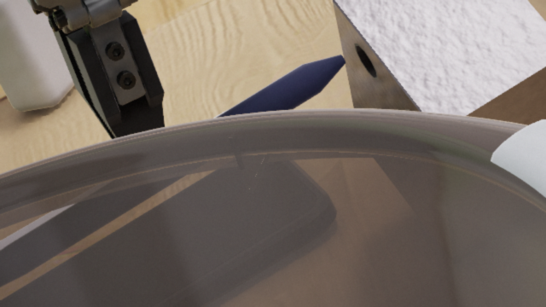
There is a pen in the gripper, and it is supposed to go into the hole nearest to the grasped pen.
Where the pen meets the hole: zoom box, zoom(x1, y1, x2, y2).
zoom(260, 10, 420, 170)
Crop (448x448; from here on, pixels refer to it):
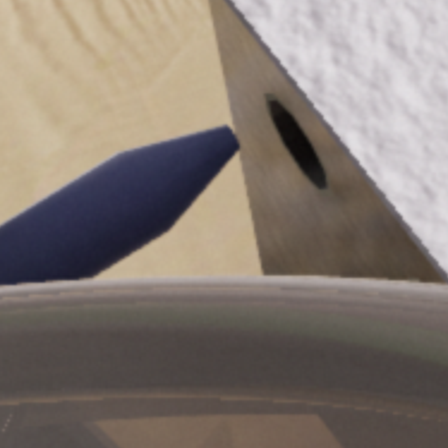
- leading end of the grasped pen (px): (232, 136)
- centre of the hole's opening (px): (298, 144)
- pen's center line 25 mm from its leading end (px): (52, 247)
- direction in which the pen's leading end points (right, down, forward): [0.84, -0.52, 0.15]
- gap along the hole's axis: 6.7 mm
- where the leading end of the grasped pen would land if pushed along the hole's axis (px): (280, 107)
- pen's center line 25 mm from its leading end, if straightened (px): (52, 245)
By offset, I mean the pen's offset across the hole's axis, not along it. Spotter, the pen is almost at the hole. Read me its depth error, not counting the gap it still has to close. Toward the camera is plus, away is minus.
+2.6 mm
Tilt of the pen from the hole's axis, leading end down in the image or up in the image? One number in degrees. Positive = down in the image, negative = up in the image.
0
